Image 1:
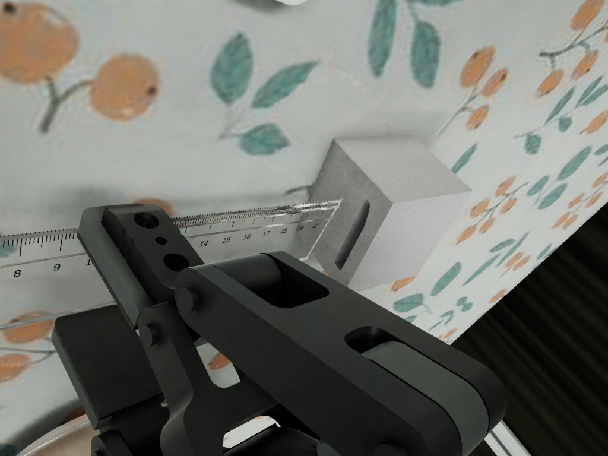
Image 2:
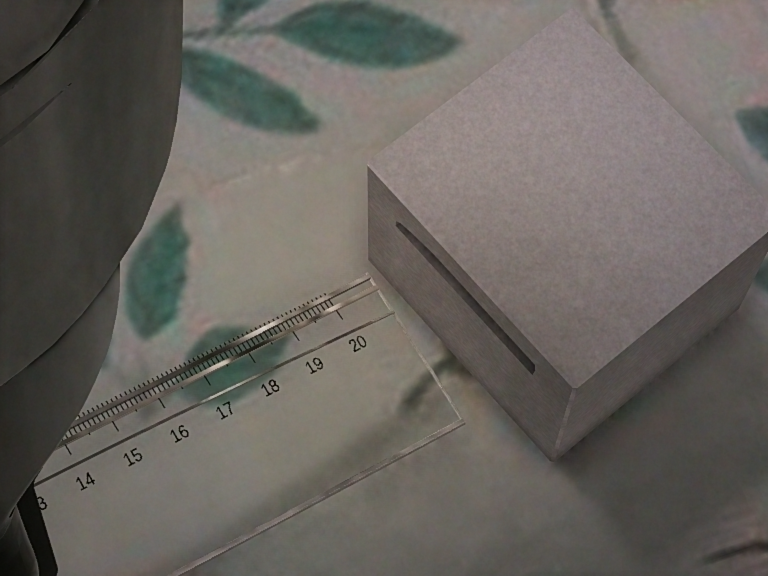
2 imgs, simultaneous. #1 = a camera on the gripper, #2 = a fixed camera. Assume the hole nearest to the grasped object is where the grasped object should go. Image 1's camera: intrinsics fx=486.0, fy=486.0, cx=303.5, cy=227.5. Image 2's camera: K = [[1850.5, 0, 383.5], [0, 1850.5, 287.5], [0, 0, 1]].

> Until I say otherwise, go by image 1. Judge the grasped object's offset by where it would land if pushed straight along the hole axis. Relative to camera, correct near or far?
Near
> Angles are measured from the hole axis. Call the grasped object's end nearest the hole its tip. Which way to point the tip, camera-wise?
Toward the camera.
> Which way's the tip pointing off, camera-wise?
Away from the camera.
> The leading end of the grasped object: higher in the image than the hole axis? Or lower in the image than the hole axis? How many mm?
5 mm higher
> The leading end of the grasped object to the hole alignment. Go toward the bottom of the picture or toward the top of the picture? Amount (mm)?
5 mm down
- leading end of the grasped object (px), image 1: (324, 230)
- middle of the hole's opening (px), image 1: (352, 236)
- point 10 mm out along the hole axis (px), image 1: (336, 240)
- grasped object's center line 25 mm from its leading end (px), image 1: (285, 237)
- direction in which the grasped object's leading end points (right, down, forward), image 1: [0.68, -0.11, 0.72]
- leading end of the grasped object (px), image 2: (417, 345)
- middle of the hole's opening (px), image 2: (464, 294)
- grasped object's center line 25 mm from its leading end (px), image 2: (308, 402)
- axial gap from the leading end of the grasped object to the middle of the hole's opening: 12 mm
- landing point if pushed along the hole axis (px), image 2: (464, 309)
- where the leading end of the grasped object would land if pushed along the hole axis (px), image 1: (344, 227)
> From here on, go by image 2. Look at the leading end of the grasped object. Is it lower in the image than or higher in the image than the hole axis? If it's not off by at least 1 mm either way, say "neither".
lower
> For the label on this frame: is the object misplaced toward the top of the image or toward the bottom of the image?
Bottom
